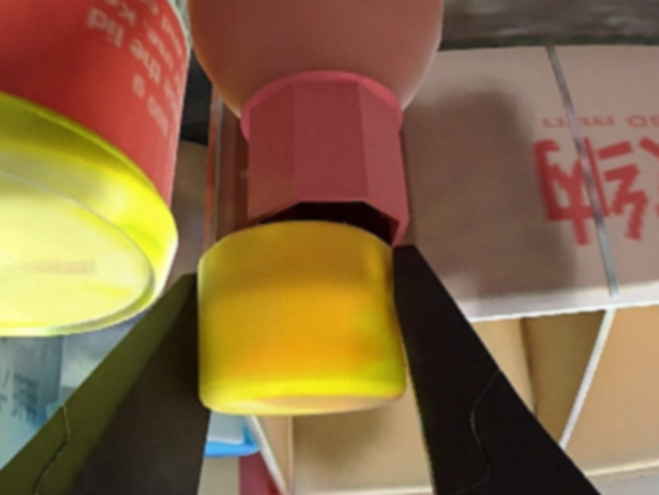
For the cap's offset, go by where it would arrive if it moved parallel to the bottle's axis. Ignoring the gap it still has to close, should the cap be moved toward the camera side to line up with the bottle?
Yes
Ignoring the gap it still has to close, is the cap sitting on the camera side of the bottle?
No
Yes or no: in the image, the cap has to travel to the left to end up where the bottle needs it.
No
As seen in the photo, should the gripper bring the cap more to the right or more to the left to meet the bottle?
It should bring it more to the right.
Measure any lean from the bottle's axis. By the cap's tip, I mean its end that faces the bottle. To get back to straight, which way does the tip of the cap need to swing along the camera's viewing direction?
Away from the camera
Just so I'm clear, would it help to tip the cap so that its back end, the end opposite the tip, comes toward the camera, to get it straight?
Yes
